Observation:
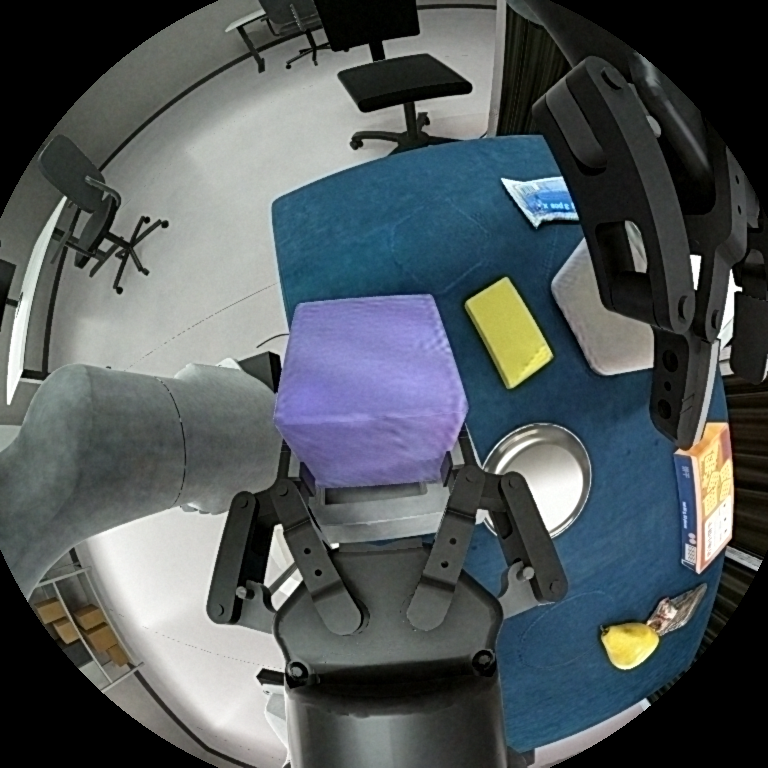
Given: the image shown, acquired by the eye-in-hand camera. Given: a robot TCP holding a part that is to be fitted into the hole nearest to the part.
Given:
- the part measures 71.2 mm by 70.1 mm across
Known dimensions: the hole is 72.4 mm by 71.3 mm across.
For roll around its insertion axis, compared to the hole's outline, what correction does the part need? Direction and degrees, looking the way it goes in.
Counterclockwise 2.2°

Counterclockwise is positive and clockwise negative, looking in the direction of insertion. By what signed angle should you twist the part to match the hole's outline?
+2.2°

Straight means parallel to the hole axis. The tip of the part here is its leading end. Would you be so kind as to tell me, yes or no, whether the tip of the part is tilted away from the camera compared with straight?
Yes

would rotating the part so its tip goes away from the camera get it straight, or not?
no

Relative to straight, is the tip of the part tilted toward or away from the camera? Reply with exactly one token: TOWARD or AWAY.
AWAY

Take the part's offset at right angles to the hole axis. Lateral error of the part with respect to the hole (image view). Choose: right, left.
Right

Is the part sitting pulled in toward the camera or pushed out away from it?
Pulled in toward the camera, 3.3 mm.
